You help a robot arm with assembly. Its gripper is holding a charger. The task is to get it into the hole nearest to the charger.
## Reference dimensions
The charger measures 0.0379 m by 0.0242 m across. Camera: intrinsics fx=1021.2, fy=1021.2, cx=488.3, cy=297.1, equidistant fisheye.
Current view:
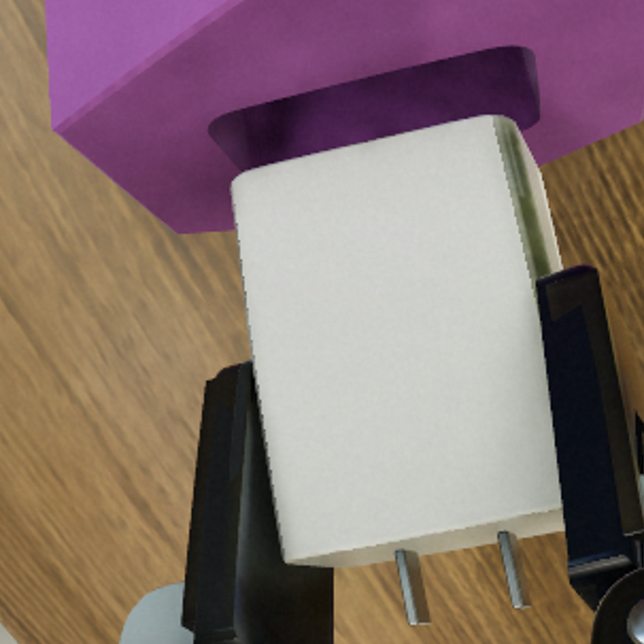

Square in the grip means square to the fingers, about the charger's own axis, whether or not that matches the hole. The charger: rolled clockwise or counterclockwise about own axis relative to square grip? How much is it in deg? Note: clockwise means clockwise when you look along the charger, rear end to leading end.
clockwise, 6 deg
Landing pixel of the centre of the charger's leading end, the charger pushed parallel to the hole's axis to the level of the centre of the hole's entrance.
(379, 124)
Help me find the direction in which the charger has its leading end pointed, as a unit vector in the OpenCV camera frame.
[-0.18, -0.92, 0.33]
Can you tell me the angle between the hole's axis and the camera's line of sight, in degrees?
66 deg
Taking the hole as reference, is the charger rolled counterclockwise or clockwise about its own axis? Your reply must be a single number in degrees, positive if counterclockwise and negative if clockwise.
6
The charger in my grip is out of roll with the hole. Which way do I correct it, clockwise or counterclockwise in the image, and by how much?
Clockwise, by 6°.
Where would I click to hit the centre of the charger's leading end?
(389, 176)
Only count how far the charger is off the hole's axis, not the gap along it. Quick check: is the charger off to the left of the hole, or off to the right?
It's off to the left.
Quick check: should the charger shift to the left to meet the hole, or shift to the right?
It should shift to the right.
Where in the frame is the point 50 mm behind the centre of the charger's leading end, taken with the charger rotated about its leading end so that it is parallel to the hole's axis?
(473, 556)
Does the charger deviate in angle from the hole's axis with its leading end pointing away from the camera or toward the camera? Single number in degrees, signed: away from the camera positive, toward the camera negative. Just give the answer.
6
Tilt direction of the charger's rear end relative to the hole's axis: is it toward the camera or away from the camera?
toward
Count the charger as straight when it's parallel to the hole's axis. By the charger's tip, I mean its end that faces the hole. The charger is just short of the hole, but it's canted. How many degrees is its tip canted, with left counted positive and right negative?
-2°
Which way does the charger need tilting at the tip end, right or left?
Left
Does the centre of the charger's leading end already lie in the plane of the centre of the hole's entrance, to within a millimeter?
no
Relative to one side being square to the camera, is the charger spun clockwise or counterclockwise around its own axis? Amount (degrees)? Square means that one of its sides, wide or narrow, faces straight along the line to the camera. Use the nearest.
counterclockwise, 12 deg
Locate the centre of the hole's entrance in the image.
(383, 122)
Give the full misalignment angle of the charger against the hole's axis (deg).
6 deg
